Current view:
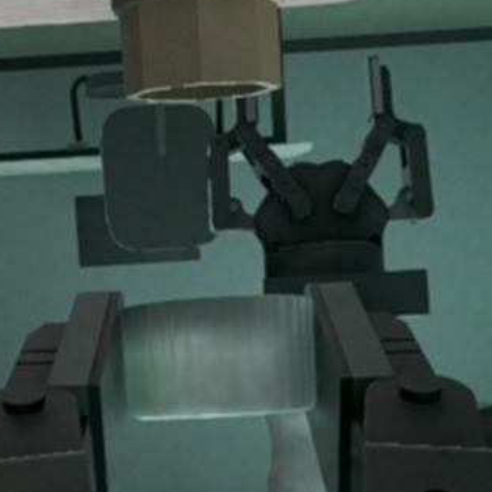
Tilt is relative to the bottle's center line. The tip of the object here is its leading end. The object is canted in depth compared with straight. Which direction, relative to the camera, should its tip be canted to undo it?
Toward the camera
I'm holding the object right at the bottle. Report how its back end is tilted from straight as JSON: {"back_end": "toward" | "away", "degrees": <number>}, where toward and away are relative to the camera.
{"back_end": "toward", "degrees": 10}
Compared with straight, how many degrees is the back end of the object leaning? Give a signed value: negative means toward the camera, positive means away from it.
-10°
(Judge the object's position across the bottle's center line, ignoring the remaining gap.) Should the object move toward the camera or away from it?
away
